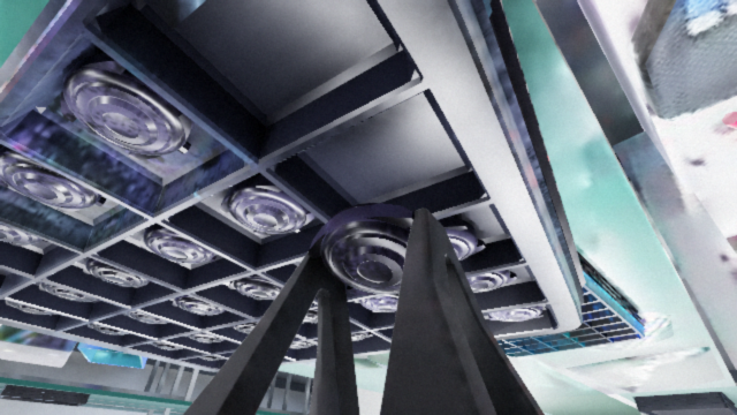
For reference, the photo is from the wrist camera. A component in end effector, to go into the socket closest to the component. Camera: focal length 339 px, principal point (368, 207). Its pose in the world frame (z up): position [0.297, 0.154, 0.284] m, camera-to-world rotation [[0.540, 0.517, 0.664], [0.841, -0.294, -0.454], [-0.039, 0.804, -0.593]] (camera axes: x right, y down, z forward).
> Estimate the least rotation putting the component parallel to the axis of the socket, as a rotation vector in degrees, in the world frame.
[0, 12, 0]

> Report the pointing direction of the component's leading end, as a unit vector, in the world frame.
[0.21, 0.01, -0.98]

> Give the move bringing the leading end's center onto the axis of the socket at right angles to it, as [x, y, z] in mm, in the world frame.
[-0.1, 0.3, 0.0]

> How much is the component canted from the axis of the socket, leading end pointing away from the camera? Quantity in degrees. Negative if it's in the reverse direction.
10

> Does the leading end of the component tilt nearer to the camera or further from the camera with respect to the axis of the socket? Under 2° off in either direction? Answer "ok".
Further

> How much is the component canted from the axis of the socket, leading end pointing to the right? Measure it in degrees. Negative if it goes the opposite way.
7

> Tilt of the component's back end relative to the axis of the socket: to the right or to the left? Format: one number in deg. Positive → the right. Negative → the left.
-7

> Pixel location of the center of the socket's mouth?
(381, 185)

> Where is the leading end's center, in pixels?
(380, 242)

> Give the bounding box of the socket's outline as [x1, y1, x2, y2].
[265, 89, 490, 240]

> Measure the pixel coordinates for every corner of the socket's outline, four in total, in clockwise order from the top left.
(265, 169), (428, 89), (490, 199), (354, 240)

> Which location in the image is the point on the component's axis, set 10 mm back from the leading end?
(376, 265)

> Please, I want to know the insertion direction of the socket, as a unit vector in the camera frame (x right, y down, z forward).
[0.04, -0.80, 0.59]

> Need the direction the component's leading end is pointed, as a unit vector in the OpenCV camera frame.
[0.16, -0.68, 0.72]

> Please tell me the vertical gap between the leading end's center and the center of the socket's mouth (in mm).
26.1

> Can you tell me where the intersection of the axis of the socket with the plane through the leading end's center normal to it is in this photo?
(380, 242)

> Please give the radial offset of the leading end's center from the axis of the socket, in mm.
0.3
